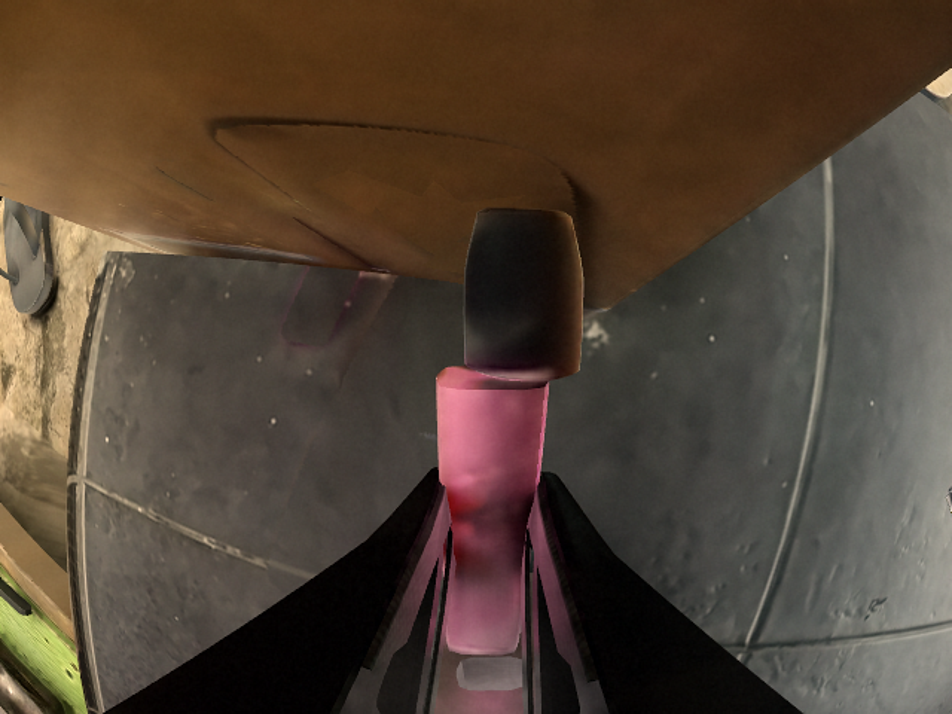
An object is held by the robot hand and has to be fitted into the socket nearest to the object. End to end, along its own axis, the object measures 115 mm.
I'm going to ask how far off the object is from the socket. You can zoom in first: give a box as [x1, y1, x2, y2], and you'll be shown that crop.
[300, 390, 620, 710]
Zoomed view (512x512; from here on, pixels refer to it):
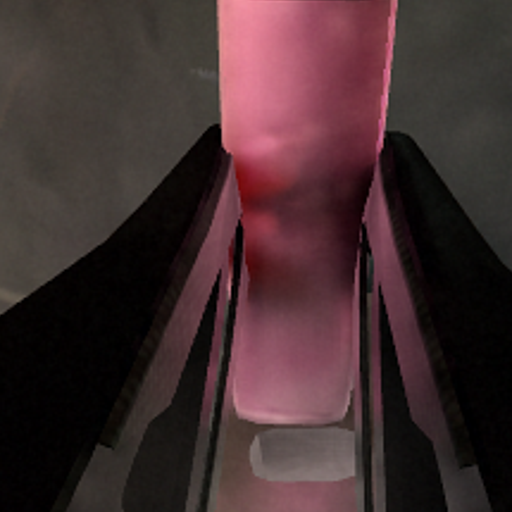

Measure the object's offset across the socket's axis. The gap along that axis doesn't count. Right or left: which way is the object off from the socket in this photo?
It's off to the left.

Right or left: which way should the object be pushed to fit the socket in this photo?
It should be pushed to the right.

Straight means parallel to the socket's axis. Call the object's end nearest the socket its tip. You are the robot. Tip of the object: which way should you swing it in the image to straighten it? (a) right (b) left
a

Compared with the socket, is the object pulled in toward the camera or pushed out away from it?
Pushed out

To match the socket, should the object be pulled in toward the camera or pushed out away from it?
Pulled in

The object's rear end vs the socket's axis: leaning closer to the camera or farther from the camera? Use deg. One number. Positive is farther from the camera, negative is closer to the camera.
+1
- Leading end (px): [291, 401]
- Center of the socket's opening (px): [305, 454]
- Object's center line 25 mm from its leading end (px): [294, 321]
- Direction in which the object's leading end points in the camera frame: [-0.01, 0.91, 0.41]
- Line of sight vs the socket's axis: 27°
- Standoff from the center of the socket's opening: 17.7 mm
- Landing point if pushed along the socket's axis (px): [295, 444]
